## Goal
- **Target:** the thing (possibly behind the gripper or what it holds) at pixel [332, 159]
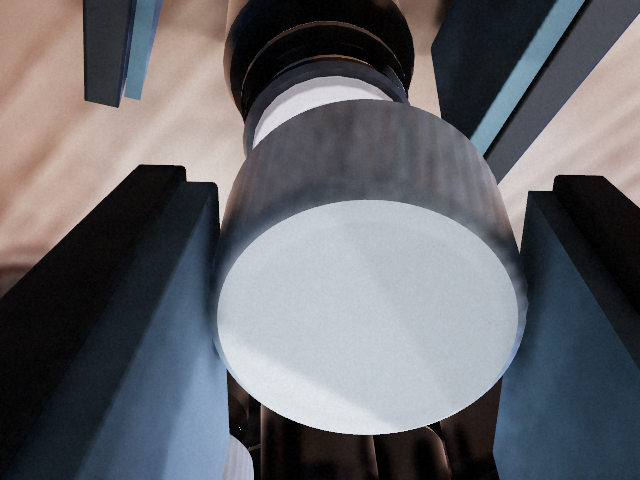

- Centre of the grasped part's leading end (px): (363, 226)
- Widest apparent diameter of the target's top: 160 px
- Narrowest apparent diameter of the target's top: 135 px
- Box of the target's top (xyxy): [252, 85, 412, 223]
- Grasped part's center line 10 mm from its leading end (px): (364, 286)
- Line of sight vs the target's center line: 32 deg
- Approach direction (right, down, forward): [-0.06, -0.61, 0.79]
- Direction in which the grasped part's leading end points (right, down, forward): [0.03, -0.54, 0.84]
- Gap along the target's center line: 8.5 mm
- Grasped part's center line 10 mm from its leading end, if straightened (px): (375, 293)
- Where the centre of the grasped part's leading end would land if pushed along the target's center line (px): (354, 179)

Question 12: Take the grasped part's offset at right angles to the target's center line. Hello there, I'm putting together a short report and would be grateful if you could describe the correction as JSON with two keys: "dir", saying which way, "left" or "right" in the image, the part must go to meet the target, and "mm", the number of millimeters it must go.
{"dir": "left", "mm": 2.0}

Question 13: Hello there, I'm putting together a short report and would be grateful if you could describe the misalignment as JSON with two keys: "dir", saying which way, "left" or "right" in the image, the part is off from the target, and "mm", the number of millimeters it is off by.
{"dir": "right", "mm": 2.0}

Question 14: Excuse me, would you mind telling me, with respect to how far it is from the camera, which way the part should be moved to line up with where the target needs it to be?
Nearer the camera

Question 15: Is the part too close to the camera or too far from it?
Too far

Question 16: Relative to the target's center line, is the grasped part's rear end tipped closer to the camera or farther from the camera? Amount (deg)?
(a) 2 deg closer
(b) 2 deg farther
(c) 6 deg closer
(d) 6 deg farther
c

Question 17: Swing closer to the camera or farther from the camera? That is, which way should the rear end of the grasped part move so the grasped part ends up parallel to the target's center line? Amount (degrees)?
6 deg farther

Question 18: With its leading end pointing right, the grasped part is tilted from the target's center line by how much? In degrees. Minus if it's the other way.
5

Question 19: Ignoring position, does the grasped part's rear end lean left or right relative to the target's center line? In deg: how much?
5 deg left
